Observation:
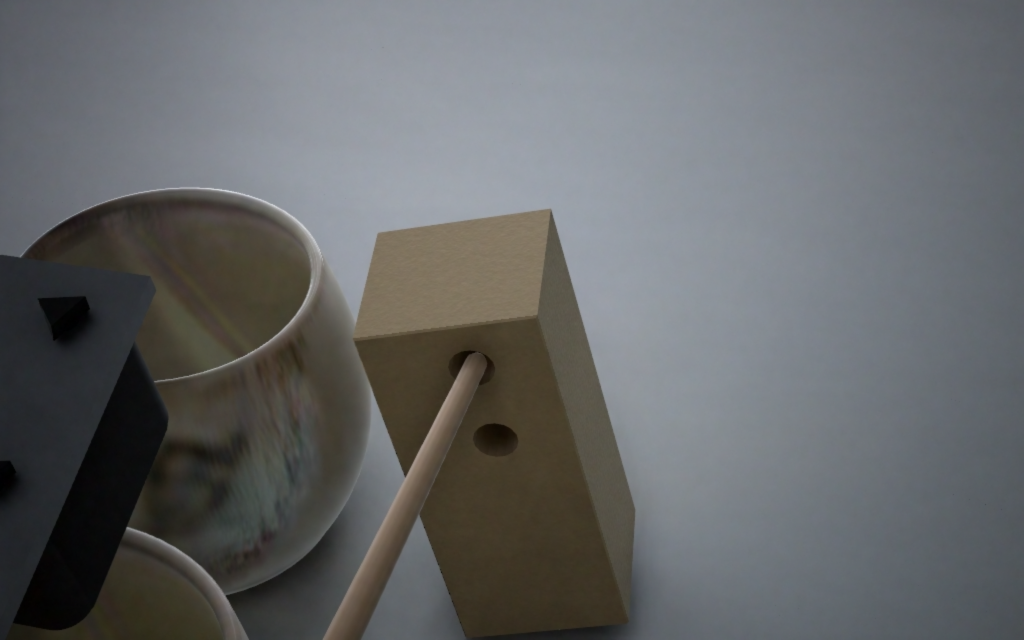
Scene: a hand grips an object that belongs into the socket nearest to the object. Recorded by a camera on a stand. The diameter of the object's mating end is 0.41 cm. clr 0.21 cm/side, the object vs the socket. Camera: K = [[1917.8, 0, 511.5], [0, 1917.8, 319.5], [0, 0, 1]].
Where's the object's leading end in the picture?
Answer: [478, 357]
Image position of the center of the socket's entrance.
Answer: [471, 368]
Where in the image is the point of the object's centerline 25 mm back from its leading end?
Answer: [438, 440]
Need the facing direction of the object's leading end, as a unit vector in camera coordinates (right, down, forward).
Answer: [0.25, -0.53, 0.81]
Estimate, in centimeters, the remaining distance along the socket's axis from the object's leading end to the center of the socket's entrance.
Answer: 0.04 cm
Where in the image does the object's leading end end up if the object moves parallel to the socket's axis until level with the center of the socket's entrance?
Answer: [479, 356]
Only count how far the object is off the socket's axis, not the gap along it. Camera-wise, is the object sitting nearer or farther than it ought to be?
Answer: nearer
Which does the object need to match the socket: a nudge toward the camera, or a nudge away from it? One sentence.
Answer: It needs a nudge away from the camera.
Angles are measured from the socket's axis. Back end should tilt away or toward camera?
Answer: away
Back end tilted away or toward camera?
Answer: toward
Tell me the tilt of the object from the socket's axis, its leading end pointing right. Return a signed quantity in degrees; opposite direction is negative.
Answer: 10.1
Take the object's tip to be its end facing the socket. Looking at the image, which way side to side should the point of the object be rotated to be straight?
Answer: Left
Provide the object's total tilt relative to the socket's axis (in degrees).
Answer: 11.3
